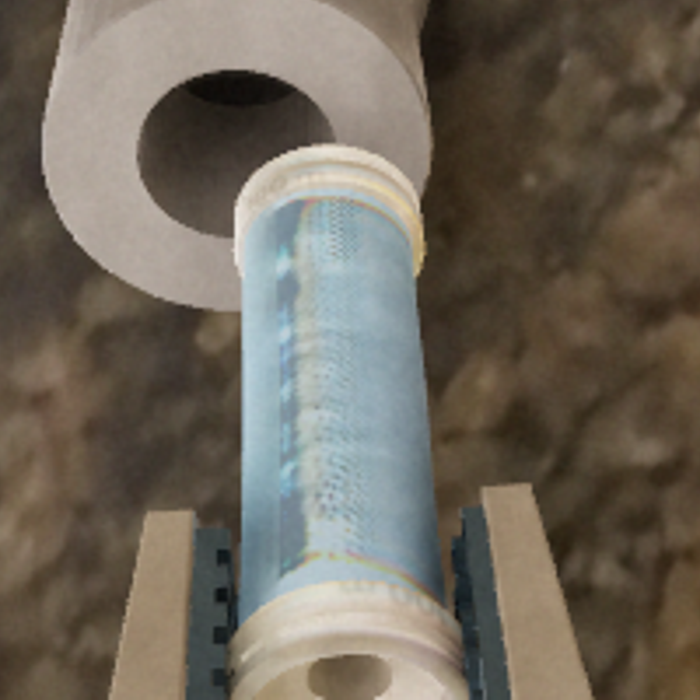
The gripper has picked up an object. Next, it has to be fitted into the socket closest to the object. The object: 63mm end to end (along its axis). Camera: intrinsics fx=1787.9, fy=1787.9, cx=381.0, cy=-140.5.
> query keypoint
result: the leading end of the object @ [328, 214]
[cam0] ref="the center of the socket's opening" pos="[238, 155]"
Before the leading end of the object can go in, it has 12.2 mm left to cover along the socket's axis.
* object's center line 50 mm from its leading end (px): [345, 606]
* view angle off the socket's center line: 33°

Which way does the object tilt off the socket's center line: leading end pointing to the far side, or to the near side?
near side

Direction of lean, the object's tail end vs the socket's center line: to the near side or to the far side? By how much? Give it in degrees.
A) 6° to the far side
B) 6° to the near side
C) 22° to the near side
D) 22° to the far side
A

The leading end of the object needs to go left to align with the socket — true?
yes

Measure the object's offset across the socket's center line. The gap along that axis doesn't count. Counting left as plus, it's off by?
-10.1 mm

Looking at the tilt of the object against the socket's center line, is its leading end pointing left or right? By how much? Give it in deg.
0°
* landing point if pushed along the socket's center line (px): [325, 152]
